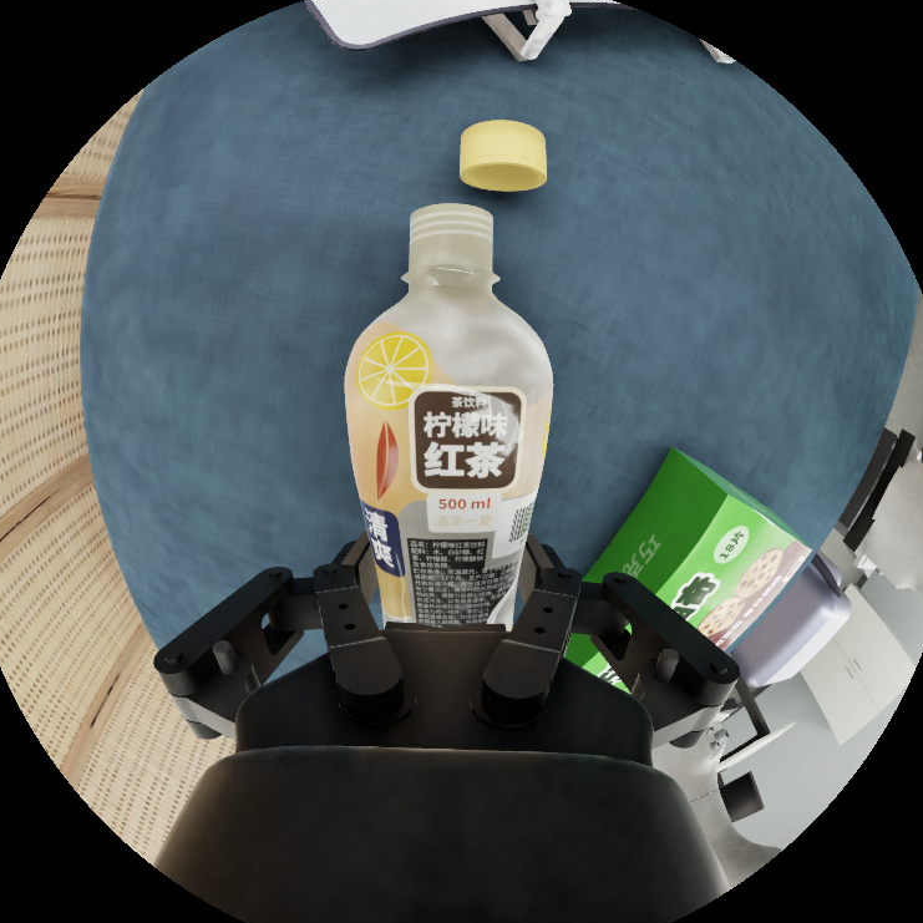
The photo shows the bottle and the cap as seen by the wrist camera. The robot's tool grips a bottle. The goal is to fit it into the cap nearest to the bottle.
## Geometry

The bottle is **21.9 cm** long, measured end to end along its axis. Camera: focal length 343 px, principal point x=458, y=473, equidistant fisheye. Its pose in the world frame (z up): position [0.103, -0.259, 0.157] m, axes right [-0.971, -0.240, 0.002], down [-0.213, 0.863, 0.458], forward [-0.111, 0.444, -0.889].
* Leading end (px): x=451, y=218
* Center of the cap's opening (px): x=503, y=178
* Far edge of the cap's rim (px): x=500, y=189
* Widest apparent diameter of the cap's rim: 75 px
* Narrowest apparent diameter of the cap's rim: 25 px
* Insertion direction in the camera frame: [0.01, -0.89, -0.46]
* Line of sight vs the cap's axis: 67.8 degrees
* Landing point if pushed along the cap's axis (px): x=452, y=162

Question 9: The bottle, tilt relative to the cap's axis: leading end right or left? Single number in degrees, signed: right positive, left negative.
-0.1

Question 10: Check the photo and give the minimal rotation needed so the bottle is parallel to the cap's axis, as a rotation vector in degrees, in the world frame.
[-5, -1, 0]

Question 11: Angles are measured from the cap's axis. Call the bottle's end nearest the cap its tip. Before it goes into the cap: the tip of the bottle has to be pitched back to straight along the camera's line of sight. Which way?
Toward the lens

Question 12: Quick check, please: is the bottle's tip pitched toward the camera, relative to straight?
No

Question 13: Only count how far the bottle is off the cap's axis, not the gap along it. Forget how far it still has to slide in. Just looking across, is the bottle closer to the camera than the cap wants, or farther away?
closer

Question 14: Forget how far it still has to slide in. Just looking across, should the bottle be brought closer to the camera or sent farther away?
farther away

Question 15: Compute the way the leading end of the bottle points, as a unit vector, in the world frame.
[0.22, -0.97, -0.09]

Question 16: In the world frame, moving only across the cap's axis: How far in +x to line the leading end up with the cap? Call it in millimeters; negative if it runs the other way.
-17.2
